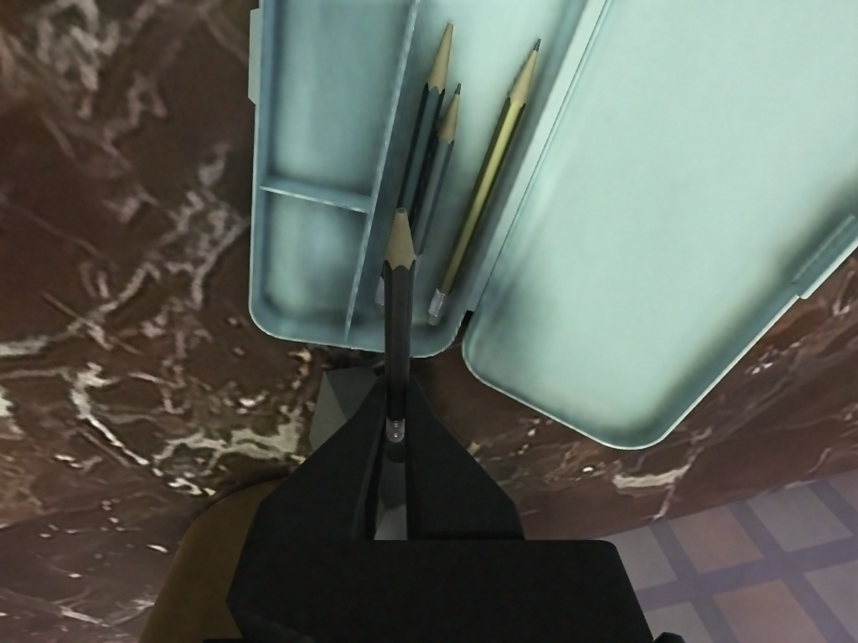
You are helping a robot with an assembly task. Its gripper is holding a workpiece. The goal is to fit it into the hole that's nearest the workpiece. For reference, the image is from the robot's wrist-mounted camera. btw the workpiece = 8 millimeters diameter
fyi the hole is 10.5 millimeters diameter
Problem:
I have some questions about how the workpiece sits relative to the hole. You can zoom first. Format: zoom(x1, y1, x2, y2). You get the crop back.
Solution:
zoom(330, 370, 440, 480)
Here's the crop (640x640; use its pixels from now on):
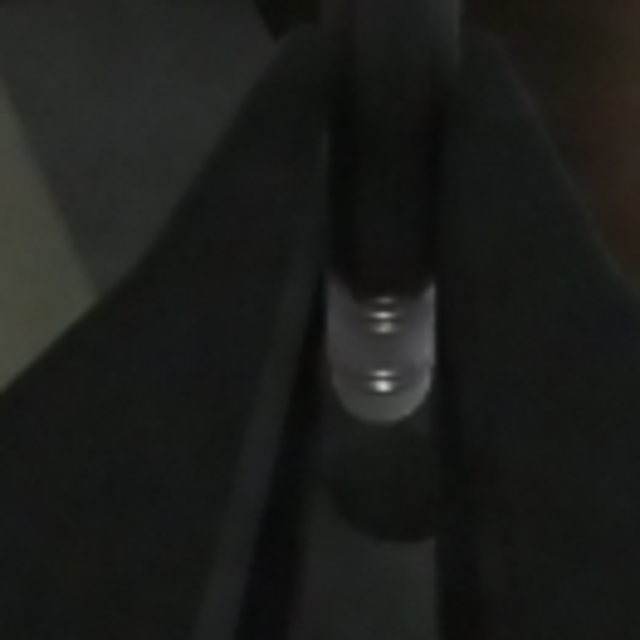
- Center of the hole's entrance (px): (392, 481)
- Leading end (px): (381, 382)
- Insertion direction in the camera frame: [-0.31, 0.79, 0.54]
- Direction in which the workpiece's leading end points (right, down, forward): [-0.07, 0.69, 0.72]
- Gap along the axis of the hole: 8.8 mm
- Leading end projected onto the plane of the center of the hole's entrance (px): (350, 457)

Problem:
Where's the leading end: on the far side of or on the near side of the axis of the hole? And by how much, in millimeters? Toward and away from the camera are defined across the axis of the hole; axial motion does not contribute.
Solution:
Far side, 0.5 mm

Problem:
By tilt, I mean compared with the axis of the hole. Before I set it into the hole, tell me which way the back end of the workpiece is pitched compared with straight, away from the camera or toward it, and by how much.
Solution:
Toward the camera by 16°

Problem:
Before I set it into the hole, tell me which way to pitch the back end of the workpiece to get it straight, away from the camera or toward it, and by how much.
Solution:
Away from the camera by 16°

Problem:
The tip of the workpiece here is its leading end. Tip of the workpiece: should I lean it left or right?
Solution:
Left.

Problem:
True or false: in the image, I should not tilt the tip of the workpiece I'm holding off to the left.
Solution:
False
